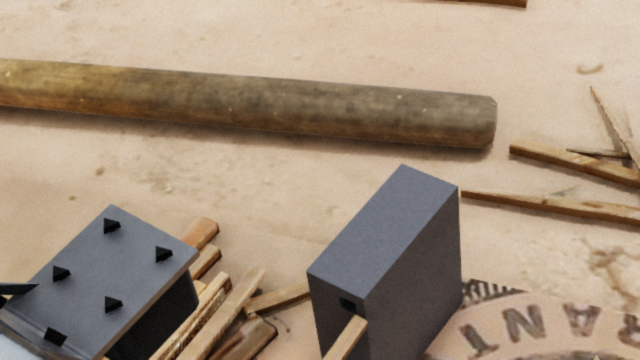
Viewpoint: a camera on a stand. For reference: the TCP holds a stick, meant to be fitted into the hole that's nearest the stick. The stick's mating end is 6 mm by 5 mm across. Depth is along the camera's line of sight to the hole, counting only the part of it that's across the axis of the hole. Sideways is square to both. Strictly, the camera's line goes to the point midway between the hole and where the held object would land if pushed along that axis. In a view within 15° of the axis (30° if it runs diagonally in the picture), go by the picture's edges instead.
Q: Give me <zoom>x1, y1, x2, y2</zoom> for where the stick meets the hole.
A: <zoom>310, 260, 410, 360</zoom>
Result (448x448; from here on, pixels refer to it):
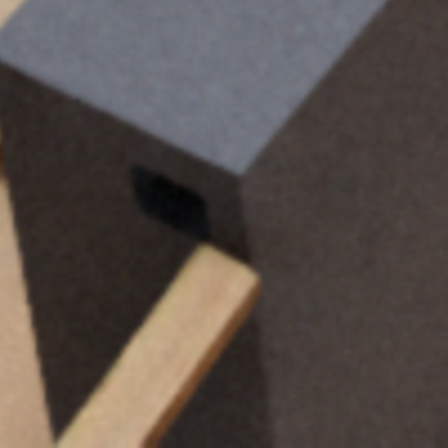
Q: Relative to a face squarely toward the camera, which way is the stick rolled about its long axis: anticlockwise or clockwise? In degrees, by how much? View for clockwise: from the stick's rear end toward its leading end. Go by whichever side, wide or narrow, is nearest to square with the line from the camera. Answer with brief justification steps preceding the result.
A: Across its leading end, its midline runs from (201, 253) to (260, 286)
Square to the camera, that would run from (202, 249) to (259, 290)
So it's rolled about 17° anticlockwise
=> Anticlockwise, 17 deg
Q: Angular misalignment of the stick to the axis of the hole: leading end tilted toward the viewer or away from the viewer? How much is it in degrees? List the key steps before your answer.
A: If it were straight, the stick would be seen about 62° from end-on
It's seen about 73° from end-on
Its rear end leans 73 - 62 = 11° away from the viewer, so its leading end points toward the viewer
=> Toward, 11 deg
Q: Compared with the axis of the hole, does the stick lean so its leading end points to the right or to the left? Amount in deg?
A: Left, 5 deg
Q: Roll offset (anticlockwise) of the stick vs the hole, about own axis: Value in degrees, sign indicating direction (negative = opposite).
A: -8
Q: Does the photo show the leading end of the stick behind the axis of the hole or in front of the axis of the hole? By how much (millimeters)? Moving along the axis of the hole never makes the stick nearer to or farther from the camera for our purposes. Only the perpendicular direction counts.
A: In front, 2.5 mm
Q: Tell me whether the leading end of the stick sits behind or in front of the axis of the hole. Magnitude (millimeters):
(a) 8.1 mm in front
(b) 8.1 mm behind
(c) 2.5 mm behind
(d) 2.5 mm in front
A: d
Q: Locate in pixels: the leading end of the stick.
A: (230, 269)
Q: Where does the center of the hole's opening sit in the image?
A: (170, 203)
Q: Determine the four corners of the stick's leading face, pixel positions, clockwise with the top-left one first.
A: (199, 240), (257, 273), (262, 299), (204, 265)
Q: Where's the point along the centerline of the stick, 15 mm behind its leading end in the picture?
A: (112, 439)
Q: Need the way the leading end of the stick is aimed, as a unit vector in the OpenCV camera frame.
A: [0.56, -0.74, 0.37]
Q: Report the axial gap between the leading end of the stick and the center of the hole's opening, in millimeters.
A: 2.3 mm
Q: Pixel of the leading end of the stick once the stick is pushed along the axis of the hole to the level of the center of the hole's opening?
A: (249, 247)
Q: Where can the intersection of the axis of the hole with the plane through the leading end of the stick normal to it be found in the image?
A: (152, 224)
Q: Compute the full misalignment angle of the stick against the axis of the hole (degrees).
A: 12 deg
